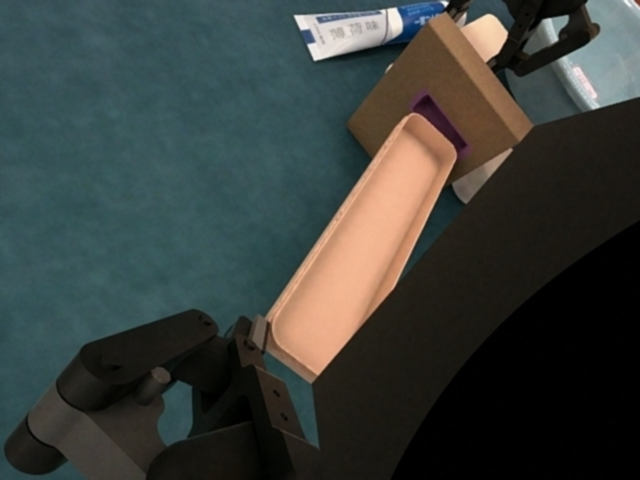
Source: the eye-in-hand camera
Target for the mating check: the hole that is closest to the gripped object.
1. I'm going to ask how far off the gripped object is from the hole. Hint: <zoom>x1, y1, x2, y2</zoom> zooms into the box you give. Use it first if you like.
<zoom>170, 10, 550, 390</zoom>
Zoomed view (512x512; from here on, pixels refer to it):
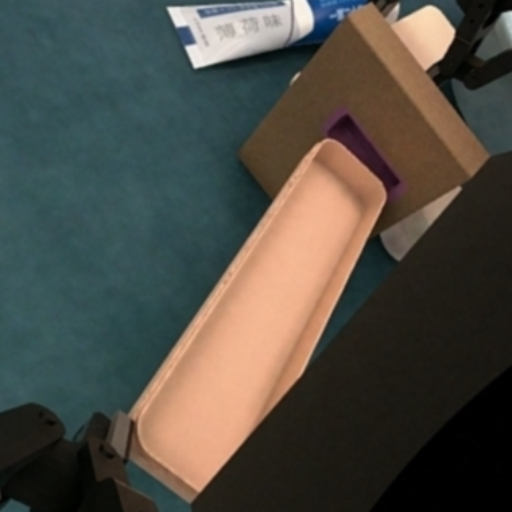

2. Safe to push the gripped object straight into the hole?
No. Swing the gripped object's back end 14° up in the image and 6° away from the camera, pivoting on its leading end. Move the gripped object 1 mm up in the image and 2 mm towards the camera. Then guide it straight in.
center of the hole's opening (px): [362, 157]
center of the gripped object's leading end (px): [349, 169]
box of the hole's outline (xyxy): [325, 111, 402, 201]
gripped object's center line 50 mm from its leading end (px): [318, 222]
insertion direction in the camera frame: [0.69, -0.55, 0.47]
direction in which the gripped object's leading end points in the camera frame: [0.48, -0.70, 0.53]
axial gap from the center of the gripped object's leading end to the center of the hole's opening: 12 mm
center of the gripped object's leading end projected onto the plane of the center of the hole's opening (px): [360, 160]
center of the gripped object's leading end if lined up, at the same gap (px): [351, 166]
